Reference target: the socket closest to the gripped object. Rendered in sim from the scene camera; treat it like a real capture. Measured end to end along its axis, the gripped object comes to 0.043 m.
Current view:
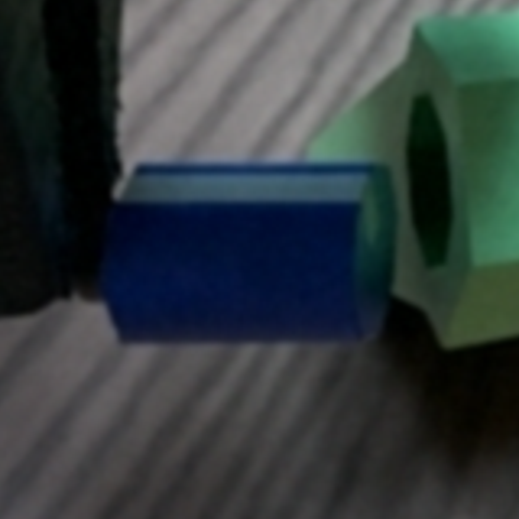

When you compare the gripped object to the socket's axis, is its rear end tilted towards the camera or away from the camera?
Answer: away
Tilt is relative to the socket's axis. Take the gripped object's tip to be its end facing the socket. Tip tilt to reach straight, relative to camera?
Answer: 25° away from the camera.
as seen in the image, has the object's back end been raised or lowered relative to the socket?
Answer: it's been raised.
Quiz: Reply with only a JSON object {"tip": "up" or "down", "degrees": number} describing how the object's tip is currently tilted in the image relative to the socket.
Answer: {"tip": "down", "degrees": 8}
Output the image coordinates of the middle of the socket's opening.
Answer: (427, 180)
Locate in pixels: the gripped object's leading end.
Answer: (377, 249)
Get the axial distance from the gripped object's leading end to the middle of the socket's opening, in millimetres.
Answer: 5.4
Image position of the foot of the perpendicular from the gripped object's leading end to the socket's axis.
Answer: (373, 187)
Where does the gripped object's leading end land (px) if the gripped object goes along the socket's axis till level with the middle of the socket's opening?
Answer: (431, 241)
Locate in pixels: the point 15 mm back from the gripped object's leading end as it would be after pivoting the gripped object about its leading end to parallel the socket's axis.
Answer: (213, 274)
